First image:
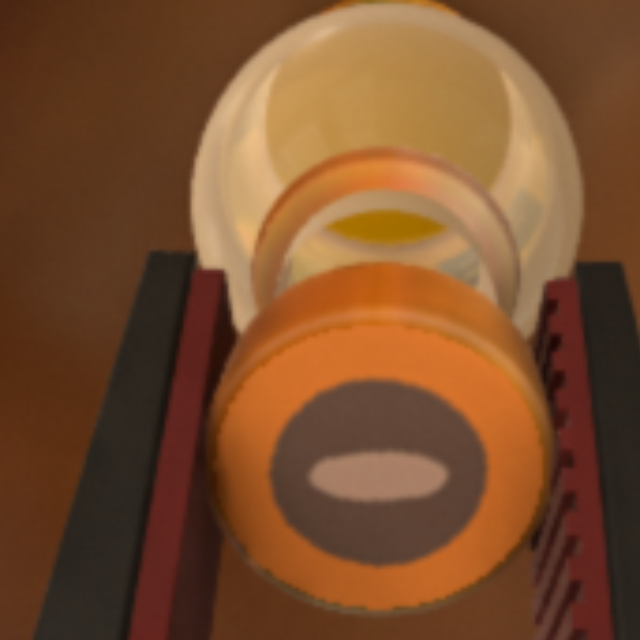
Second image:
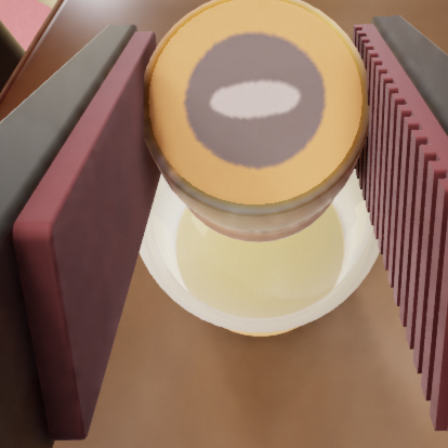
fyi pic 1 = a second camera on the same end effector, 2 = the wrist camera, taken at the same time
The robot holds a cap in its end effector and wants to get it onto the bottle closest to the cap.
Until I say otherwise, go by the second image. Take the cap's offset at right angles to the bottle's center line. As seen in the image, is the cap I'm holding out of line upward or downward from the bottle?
downward
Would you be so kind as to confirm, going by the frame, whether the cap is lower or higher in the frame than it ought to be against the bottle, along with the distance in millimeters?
Lower, 4.3 mm
